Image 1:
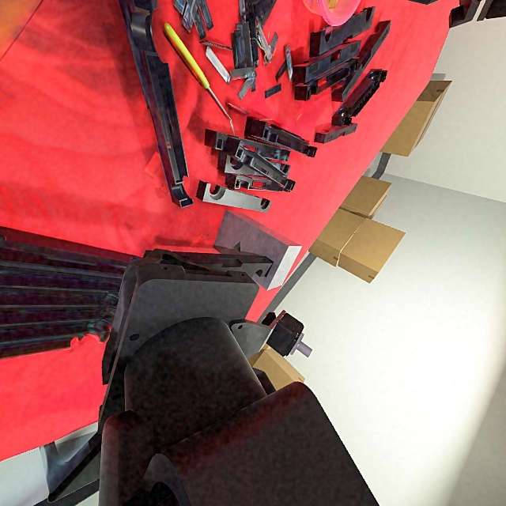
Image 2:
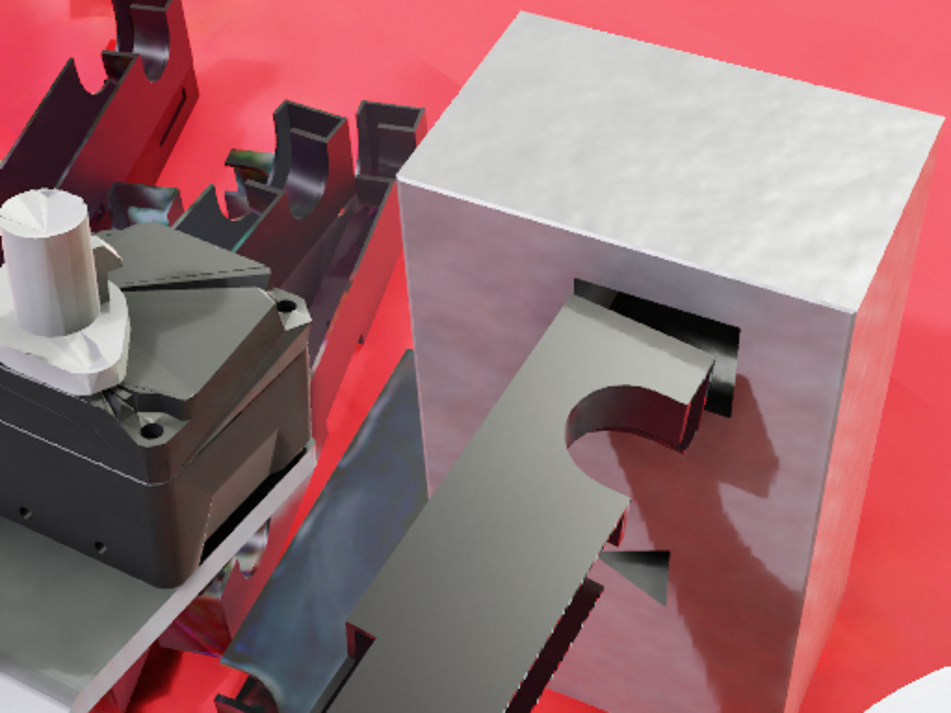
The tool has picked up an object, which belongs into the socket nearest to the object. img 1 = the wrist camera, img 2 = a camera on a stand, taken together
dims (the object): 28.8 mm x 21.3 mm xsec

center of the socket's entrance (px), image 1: [264, 266]
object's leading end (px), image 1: [263, 266]
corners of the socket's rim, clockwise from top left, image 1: [263, 254], [273, 261], [266, 277], [256, 269]
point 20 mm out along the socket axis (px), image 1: [258, 267]
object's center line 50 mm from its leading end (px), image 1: [245, 266]
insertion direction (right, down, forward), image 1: [0.60, -0.03, 0.80]
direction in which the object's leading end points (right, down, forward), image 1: [0.59, 0.04, 0.80]
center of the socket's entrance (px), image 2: [653, 348]
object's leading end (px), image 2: [637, 361]
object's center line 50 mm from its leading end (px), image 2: [508, 562]
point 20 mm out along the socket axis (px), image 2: [612, 423]
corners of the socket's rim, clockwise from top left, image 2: [574, 277], [740, 328], [730, 418], [573, 367]
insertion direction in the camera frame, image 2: [0.43, -0.68, 0.60]
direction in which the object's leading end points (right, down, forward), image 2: [0.49, -0.68, 0.55]
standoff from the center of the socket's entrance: 5.3 mm
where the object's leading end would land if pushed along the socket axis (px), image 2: [647, 341]
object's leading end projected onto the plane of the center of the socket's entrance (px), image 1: [265, 265]
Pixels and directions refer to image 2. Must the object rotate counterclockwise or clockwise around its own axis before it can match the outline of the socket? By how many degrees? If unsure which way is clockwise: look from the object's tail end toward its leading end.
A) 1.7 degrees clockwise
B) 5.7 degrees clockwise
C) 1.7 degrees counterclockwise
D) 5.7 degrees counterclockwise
D
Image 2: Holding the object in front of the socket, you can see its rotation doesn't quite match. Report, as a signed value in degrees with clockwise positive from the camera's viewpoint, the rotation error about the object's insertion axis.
+5.7 degrees
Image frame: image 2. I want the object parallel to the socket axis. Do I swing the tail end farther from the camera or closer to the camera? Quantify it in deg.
closer, 2.7 degrees
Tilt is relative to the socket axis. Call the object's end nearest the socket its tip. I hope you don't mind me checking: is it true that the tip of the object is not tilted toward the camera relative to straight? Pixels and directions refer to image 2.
No
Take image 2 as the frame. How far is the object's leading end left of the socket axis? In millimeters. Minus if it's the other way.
+1.6
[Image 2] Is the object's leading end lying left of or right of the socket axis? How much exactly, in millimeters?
left, 1.6 mm
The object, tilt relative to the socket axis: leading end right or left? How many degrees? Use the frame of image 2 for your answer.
right, 2.8 degrees
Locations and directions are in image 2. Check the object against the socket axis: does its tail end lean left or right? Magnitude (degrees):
left, 2.8 degrees
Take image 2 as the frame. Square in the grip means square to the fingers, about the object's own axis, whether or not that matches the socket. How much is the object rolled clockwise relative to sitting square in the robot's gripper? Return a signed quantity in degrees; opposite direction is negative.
+5.9
